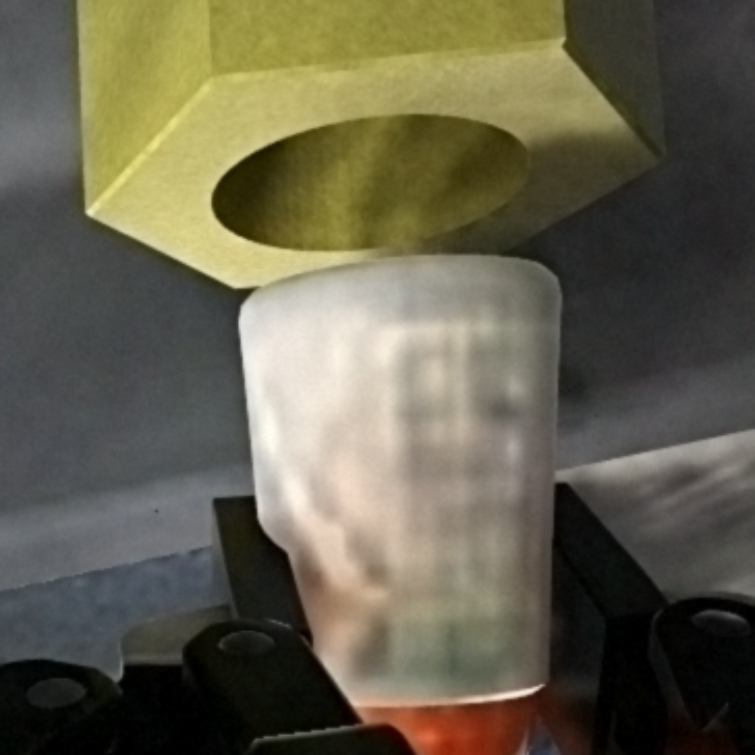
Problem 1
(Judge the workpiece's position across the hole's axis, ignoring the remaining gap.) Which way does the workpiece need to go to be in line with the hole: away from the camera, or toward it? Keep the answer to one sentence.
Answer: It needs to go away from the camera.
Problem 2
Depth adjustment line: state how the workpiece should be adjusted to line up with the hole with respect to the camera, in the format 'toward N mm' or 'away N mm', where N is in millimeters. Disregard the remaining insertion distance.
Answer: away 5.9 mm
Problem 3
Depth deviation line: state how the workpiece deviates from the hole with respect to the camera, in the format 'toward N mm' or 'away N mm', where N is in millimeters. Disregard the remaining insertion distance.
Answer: toward 5.9 mm
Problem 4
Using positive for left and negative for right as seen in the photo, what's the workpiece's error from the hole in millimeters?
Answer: -2.4 mm
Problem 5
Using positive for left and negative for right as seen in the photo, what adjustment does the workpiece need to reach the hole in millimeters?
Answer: +2.4 mm
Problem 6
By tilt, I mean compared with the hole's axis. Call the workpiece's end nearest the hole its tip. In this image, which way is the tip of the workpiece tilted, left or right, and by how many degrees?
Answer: Right, 2 degrees
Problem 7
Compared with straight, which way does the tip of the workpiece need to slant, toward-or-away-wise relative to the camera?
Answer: Away from the camera
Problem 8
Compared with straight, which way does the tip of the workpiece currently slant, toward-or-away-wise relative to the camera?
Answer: Toward the camera
